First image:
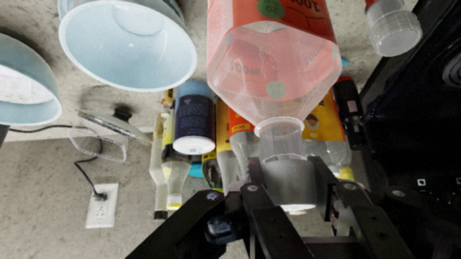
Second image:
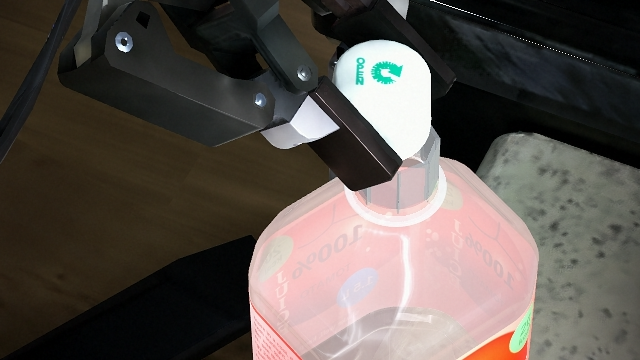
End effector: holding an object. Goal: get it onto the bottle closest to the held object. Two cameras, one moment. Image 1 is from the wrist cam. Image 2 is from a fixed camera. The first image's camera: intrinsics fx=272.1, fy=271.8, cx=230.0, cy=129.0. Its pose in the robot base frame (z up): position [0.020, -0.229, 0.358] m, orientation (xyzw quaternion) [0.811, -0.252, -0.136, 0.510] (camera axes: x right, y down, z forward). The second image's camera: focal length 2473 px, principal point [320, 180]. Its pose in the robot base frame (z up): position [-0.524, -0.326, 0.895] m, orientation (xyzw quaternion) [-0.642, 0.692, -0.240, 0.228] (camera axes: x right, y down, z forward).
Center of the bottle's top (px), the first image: [283, 161]
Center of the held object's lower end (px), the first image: [285, 166]
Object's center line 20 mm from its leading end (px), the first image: [289, 201]
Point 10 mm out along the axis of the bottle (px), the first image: [285, 177]
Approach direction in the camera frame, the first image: [-0.04, -0.90, 0.44]
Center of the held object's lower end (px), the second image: [377, 123]
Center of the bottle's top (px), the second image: [396, 140]
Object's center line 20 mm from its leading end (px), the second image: [381, 82]
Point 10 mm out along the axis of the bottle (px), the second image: [397, 119]
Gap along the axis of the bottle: 5.7 mm
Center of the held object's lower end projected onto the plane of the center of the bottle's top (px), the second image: [377, 134]
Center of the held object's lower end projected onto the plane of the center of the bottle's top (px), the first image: [283, 157]
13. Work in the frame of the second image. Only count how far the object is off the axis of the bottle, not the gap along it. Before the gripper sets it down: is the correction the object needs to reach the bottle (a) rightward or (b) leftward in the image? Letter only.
a
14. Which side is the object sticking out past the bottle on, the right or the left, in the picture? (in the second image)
left
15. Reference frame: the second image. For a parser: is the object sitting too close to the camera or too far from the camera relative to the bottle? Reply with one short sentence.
It is too far from the camera.
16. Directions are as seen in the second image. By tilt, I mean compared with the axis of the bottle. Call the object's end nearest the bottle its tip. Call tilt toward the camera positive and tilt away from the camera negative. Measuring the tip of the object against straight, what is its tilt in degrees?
-2°
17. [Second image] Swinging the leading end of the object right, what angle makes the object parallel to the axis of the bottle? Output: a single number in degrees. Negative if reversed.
3
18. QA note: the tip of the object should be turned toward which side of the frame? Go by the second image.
Right
